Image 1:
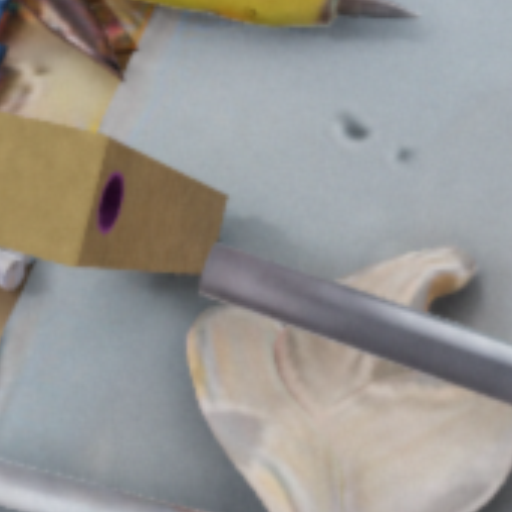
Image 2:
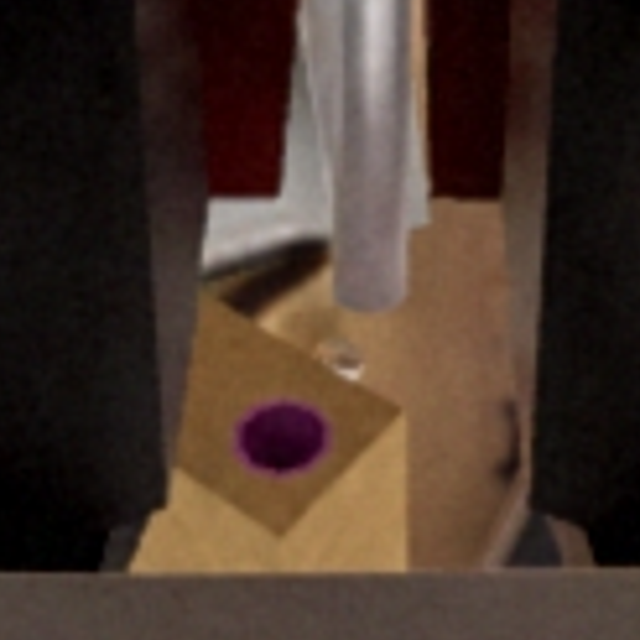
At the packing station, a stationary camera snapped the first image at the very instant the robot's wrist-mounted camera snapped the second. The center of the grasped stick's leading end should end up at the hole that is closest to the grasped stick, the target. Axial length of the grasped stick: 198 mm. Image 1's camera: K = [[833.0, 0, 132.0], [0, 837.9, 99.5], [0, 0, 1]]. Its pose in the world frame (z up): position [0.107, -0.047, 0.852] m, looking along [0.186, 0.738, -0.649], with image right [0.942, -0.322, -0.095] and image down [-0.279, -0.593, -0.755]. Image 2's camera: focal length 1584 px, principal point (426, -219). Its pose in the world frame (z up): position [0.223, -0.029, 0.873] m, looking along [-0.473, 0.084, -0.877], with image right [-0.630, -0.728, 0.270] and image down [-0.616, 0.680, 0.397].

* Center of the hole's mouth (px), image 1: (111, 202)
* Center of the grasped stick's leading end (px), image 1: (207, 267)
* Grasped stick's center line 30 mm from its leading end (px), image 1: (444, 350)
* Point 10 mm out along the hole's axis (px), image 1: (175, 218)
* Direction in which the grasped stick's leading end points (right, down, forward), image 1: [-0.91, -0.26, 0.32]
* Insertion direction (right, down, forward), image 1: [-0.92, -0.18, 0.35]
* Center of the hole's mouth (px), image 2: (282, 437)
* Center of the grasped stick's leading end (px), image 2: (369, 290)
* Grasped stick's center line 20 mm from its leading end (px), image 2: (371, 95)
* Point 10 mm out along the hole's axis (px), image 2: (279, 356)
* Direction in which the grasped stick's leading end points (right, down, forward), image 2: [-0.02, 0.94, 0.33]
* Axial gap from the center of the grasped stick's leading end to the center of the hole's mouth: 18 mm
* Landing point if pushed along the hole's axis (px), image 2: (370, 434)
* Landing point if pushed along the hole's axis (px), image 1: (86, 235)
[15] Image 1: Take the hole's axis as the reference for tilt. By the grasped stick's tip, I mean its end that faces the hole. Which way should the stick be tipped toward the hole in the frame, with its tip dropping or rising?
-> dropping
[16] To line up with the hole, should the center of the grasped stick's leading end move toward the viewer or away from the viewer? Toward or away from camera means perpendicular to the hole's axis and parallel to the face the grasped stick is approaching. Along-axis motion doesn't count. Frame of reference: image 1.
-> Away
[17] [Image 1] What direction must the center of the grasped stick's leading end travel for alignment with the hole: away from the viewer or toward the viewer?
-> Away
